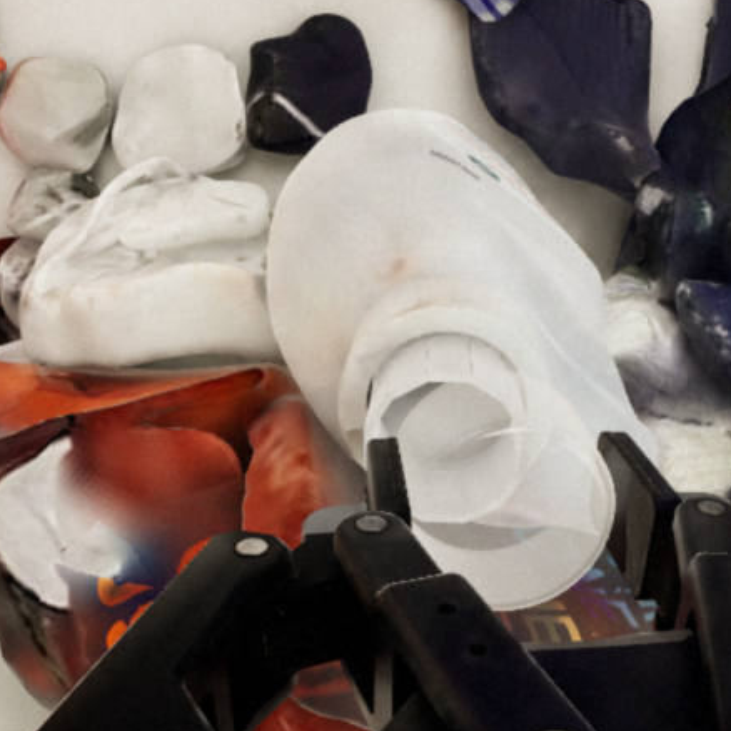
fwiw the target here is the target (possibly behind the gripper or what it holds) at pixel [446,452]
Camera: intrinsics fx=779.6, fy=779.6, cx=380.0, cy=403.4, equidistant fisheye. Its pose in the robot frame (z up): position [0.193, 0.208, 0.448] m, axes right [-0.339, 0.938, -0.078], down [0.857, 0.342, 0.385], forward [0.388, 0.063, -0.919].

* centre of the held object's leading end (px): x=490, y=466
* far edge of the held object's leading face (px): x=493, y=553
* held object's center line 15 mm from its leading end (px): x=502, y=498
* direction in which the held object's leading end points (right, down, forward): [-0.04, -0.36, 0.93]
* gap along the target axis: 8 mm
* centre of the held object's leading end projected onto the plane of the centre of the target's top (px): x=488, y=450
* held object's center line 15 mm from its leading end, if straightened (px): x=494, y=499
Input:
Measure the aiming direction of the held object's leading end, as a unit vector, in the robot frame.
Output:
[0.07, -0.10, -0.99]
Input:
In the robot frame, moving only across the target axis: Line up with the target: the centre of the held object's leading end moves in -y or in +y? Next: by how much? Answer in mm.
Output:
9 mm -y
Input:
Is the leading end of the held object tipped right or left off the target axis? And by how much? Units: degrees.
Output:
7° left
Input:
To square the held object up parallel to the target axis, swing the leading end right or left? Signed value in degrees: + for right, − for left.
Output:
7
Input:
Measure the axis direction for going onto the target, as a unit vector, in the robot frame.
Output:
[0.00, 0.00, -1.00]
